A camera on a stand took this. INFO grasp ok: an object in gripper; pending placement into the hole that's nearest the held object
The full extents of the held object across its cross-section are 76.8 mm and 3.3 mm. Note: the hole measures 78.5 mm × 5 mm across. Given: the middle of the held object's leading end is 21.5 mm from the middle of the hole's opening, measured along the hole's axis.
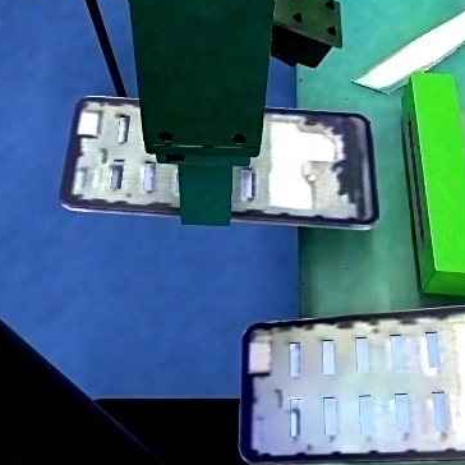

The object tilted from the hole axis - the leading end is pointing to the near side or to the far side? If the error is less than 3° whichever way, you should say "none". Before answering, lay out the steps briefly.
If it were straight, the object would be seen about 77° from end-on
It's seen about 77° from end-on
Its back end leans 77 - 77 = 0°
Final answer: none
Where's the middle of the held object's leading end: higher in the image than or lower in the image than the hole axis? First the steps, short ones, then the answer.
Leading end at (375, 169), hole at (415, 177)
Gap along the axis ≈ 21.5 mm
Pushed straight in, it lands at (416, 172)
Its miss has a component of 5.4 px toward the top of the picture
Scale that way ≈ 1.91 px/mm
Offset = 5.4 / 1.91 = 2.8 mm
Final answer: higher
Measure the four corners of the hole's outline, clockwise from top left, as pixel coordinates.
(410, 119), (424, 237), (421, 242), (407, 125)
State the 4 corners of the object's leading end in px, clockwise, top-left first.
(371, 119), (381, 219), (379, 223), (370, 123)
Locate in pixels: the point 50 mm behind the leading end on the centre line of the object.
(280, 163)
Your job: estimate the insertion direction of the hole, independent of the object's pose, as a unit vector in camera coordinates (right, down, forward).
[1.00, 0.08, -0.03]
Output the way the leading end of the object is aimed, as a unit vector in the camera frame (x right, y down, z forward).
[1.00, 0.07, -0.03]
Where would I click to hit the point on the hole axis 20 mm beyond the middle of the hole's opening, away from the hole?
(377, 175)
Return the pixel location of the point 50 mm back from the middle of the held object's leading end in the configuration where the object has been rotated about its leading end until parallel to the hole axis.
(280, 162)
